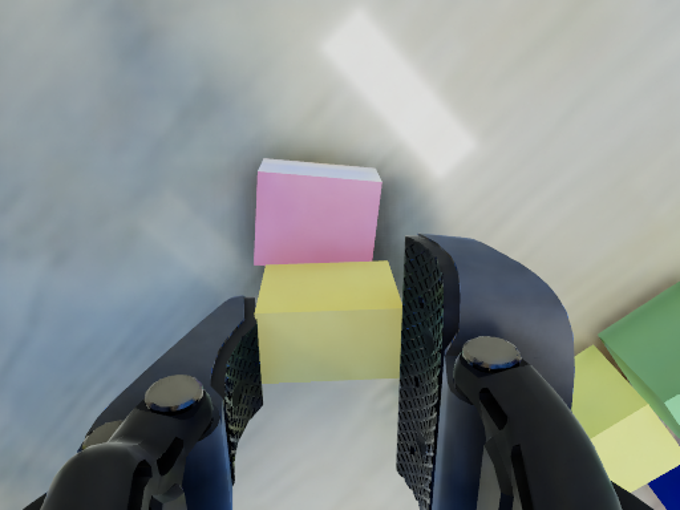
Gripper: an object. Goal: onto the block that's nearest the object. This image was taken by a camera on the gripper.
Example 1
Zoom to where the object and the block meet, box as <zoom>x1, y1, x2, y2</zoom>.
<zoom>170, 120, 530, 480</zoom>
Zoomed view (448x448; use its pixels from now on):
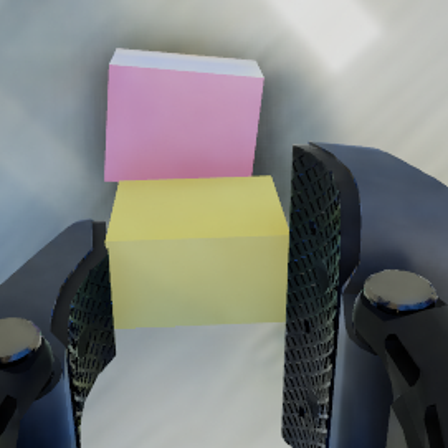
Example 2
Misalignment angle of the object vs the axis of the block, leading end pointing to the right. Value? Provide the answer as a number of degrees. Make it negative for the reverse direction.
0.1
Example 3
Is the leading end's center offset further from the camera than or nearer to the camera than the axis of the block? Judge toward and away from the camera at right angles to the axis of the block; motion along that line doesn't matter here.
Further
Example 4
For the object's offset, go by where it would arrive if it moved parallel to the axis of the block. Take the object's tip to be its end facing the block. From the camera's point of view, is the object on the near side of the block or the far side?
The far side.
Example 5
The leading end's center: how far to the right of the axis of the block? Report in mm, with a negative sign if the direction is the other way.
2.6
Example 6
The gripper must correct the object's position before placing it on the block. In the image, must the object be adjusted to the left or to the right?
To the left
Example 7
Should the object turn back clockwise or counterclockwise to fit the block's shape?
clockwise
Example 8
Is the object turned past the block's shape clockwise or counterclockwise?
counterclockwise
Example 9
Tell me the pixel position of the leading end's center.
(196, 216)
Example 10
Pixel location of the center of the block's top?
(182, 130)
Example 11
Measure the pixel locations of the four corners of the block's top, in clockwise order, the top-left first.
(108, 63), (264, 77), (250, 192), (103, 181)
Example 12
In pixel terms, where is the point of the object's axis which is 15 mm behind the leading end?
(198, 251)
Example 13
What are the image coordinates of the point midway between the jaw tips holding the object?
(198, 240)
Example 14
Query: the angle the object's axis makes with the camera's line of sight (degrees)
25.3
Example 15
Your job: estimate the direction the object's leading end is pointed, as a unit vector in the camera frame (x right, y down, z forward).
[-0.03, -0.36, 0.93]
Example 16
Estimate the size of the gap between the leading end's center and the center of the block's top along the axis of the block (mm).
1.7
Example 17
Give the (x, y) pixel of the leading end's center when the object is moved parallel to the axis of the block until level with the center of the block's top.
(196, 213)
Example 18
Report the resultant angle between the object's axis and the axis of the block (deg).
0.1
